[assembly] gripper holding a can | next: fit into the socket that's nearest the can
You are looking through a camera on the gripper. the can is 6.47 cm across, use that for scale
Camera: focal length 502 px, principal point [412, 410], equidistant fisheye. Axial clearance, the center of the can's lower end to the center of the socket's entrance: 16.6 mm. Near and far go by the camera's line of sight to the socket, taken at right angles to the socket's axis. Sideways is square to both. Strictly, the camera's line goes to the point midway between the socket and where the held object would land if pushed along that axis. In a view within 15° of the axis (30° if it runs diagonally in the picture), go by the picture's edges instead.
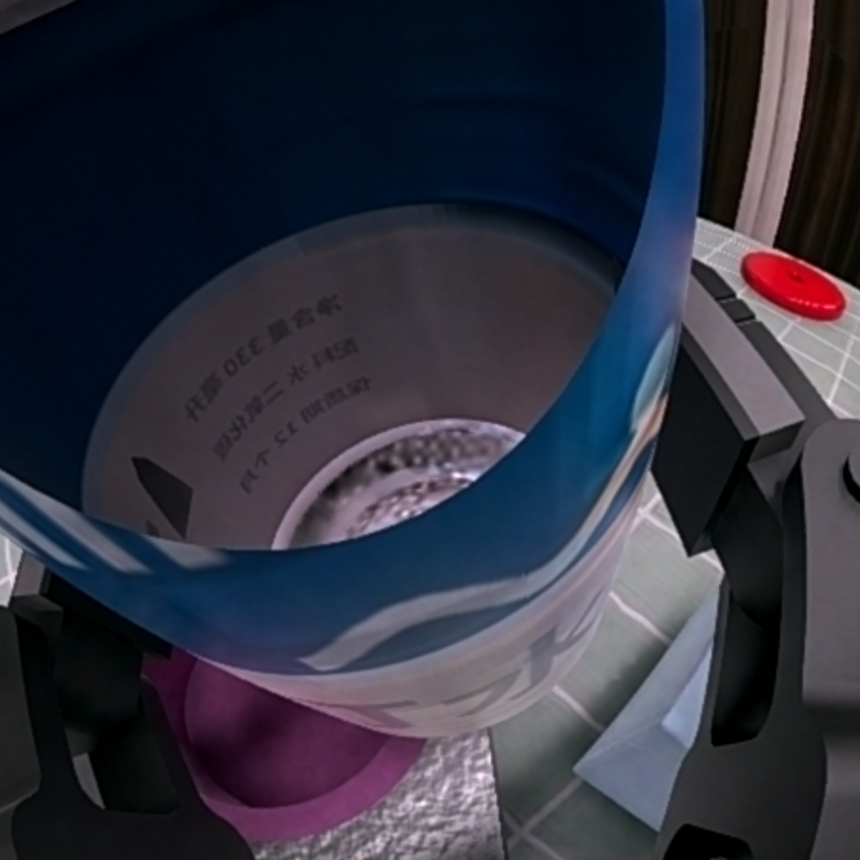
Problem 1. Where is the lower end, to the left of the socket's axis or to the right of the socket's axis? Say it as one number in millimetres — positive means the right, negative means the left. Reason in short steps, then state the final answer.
Lower end at [438, 579], socket at [258, 661]
Gap along the axis ≈ 16.6 mm
Pushed straight in, it lands at [439, 614]
Its miss has a component of 187.4 px to the right
Scale that way ≈ 4.45 px/mm
Offset = 187.4 / 4.45 = 42.1 mm
Answer: 42.1
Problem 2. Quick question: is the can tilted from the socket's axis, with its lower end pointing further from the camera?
yes
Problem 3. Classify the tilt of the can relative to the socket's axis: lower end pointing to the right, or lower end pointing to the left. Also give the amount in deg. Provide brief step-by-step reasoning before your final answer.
Lower end at [438, 579]
50 mm back along its center line: [364, 417]
If it were straight, that would be at [432, 379]
The difference has a component of 77.3 px to the left
At about 7.94 px/mm, that's 77.3 / 7.94 = 9.7 mm
Its rear end leans asin(9.7 / 50) = 11° that way, so its lower end points to the right
Answer: right, 11°
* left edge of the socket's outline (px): [130, 700]
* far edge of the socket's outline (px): [227, 548]
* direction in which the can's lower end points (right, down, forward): [0.22, 0.65, 0.73]
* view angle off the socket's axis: 27°
